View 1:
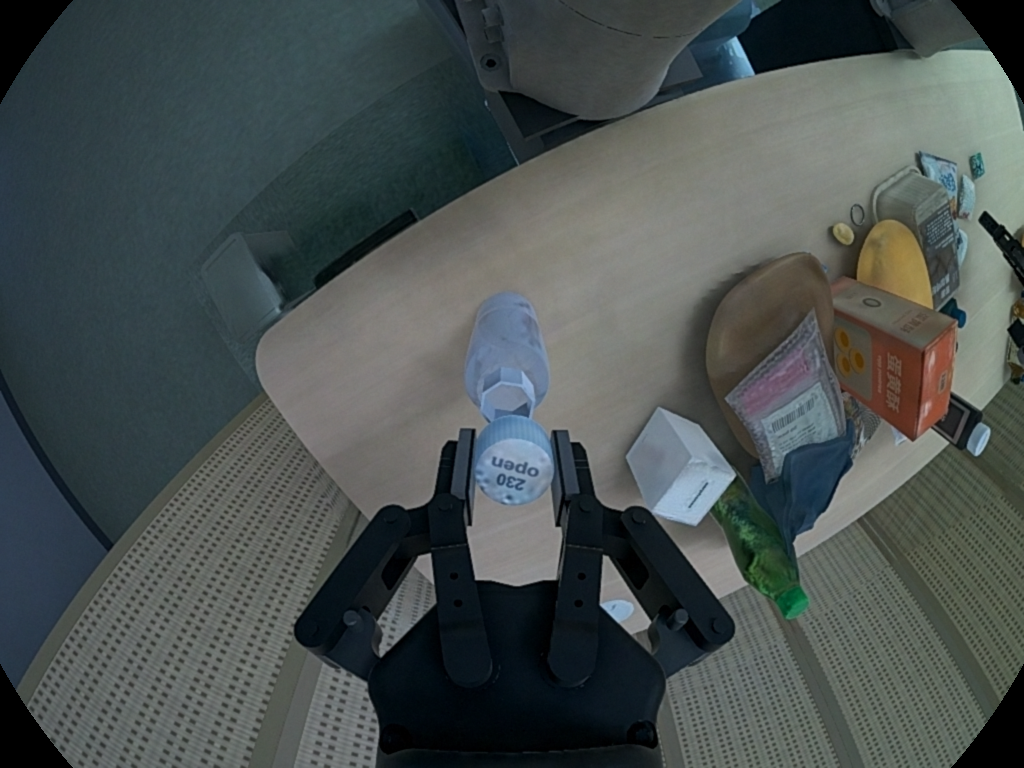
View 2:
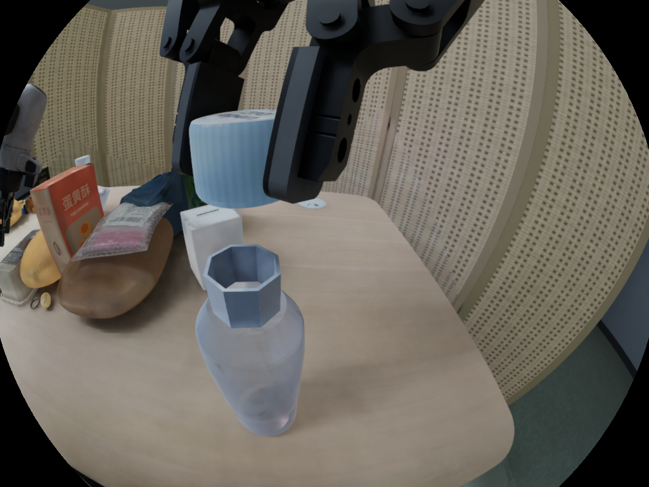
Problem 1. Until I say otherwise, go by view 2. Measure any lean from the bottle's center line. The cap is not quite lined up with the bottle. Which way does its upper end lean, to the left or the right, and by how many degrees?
To the left, 4.7°
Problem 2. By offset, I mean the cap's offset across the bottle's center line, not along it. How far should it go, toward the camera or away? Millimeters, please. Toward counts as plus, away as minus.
+7.5 mm
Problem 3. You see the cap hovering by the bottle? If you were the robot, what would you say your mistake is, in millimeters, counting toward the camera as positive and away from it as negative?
-7.5 mm
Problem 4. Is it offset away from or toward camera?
Away
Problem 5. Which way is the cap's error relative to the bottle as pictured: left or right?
Right
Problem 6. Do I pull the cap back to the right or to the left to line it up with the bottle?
left
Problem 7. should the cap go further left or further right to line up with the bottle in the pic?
further left
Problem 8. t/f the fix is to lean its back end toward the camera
false
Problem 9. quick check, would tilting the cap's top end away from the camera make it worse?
no
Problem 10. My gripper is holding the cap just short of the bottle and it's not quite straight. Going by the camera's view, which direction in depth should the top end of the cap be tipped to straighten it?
Away from the camera
